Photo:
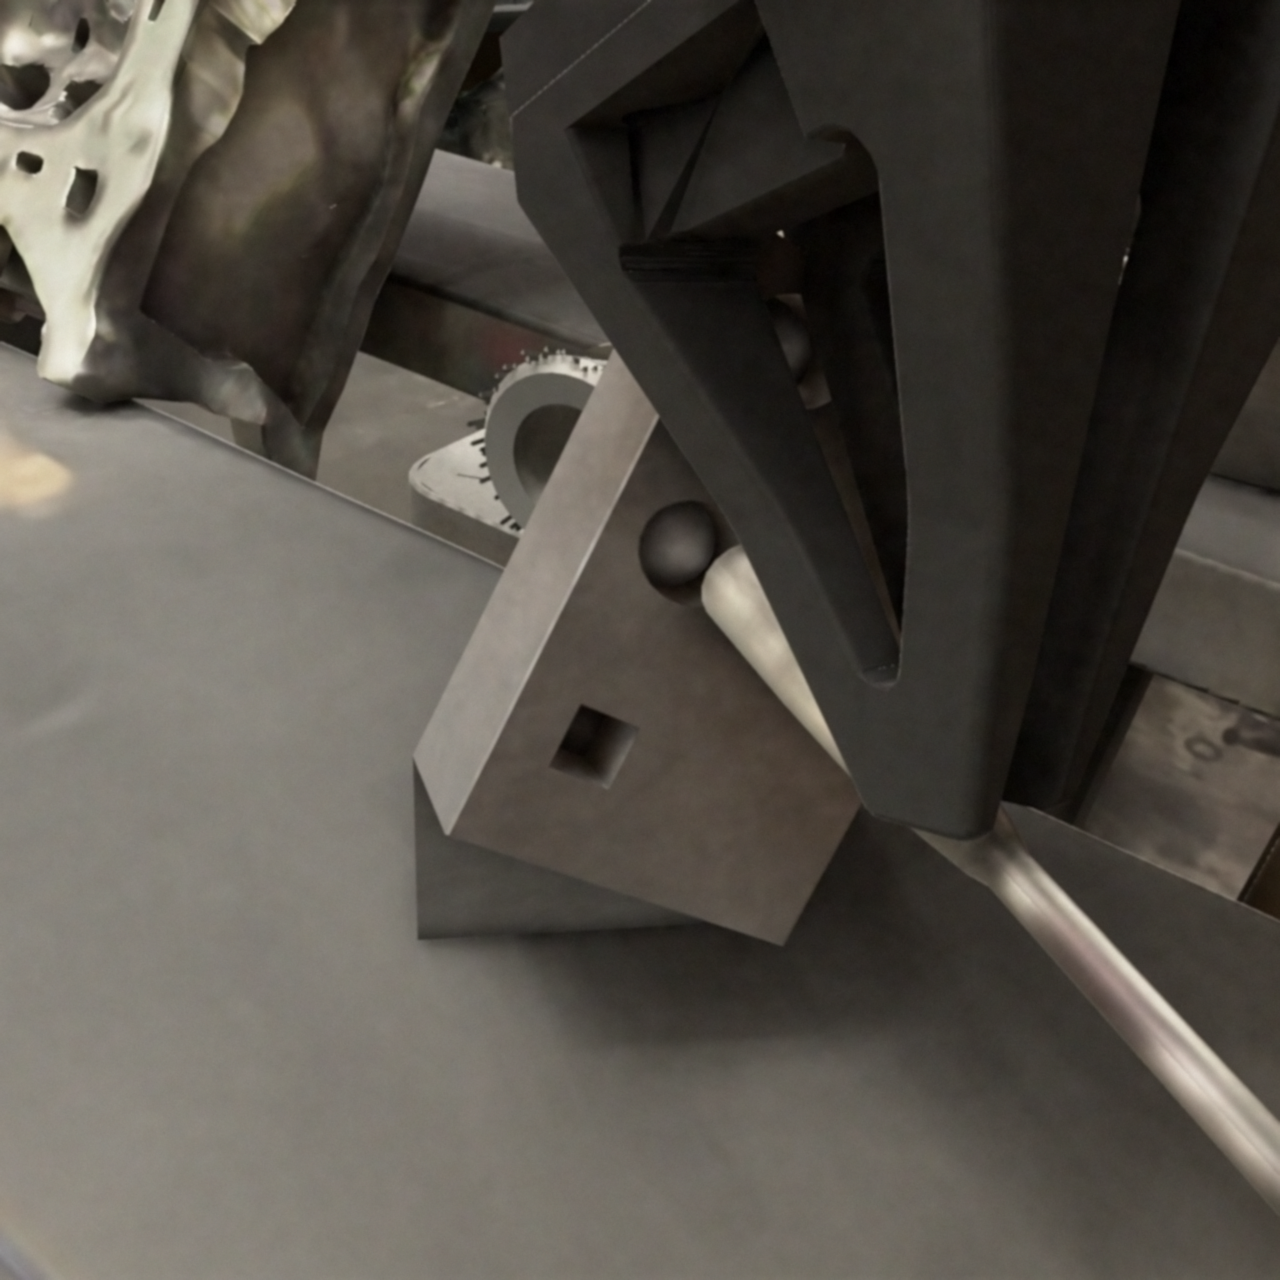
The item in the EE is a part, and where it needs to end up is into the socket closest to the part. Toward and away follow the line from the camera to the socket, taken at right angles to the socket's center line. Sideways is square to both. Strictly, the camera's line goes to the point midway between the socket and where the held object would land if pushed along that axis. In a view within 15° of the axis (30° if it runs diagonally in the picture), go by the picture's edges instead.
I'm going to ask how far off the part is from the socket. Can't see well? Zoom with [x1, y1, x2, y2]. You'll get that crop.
[560, 410, 850, 700]
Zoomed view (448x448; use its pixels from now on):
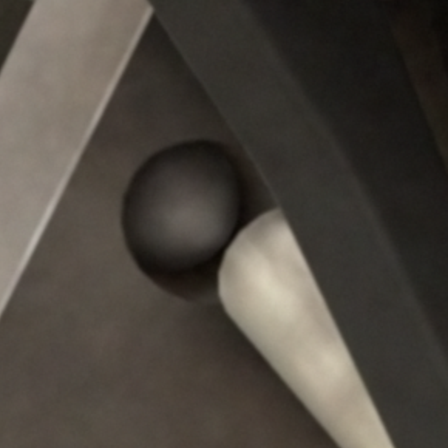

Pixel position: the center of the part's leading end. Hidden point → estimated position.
x=289, y=265

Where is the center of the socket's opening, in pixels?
x=207, y=222

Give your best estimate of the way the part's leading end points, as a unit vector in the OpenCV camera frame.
[-0.45, -0.60, 0.66]

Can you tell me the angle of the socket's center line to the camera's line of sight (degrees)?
26

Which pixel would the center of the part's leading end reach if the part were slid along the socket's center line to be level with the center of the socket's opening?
x=271, y=254

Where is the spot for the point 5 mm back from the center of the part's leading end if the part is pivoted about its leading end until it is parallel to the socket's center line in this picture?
x=315, y=281

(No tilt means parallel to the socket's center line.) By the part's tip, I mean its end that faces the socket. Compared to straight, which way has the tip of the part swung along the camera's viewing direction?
Toward the camera

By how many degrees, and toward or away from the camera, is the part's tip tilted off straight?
20 degrees, toward the camera.

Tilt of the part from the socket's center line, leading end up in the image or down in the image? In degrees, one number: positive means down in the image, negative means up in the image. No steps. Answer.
-13

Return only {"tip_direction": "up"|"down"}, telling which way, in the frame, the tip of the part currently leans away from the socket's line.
{"tip_direction": "up"}

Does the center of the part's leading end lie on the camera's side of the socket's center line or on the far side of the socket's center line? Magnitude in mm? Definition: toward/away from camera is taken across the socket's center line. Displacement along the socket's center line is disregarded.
6.6 mm to the far side

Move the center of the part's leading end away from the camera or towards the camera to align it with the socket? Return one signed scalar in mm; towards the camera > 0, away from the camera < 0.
6.6

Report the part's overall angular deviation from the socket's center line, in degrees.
24
